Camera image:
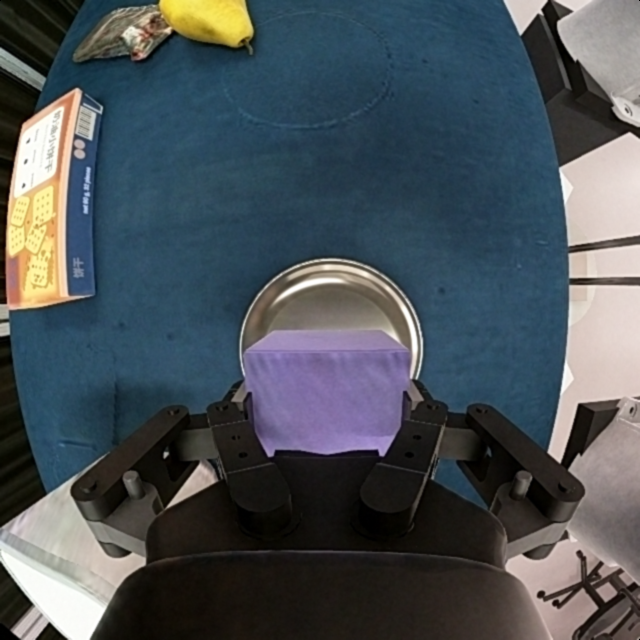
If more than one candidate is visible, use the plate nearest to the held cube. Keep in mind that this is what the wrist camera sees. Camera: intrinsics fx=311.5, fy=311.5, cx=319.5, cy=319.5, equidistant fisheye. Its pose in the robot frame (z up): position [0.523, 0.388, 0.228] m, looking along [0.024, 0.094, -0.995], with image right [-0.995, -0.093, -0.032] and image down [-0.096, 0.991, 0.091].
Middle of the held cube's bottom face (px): [328, 385]
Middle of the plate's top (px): [331, 357]
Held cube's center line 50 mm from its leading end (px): [328, 415]
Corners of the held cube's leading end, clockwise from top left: [272, 330], [383, 329], [379, 434], [277, 435]
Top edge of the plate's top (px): [331, 278]
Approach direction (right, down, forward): [0.03, -0.09, 1.00]
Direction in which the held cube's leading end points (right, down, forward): [0.02, -0.09, 1.00]
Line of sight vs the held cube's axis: 17°
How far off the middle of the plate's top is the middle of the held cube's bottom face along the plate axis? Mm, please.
Unclear when looking along the axis: roughly 4 to 26 mm. A look from the side would help.
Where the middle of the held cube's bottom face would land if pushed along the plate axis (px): [328, 377]
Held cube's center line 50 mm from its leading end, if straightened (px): [327, 415]
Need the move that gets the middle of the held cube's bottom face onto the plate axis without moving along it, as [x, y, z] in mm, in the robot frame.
[-0.2, -14.5, 0.0]
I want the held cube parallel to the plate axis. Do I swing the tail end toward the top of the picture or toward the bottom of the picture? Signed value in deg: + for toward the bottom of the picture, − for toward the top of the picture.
0
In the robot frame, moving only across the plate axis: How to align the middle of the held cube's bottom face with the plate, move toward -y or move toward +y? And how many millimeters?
-y, 14 mm
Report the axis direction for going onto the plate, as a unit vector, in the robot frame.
[0.00, 0.00, -1.00]
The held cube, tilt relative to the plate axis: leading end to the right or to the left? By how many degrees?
0°
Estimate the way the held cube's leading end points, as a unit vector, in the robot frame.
[0.01, 0.00, -1.00]
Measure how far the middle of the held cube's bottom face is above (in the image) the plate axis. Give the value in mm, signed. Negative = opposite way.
-14
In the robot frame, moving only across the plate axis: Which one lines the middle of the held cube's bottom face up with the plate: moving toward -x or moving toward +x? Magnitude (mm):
0 mm
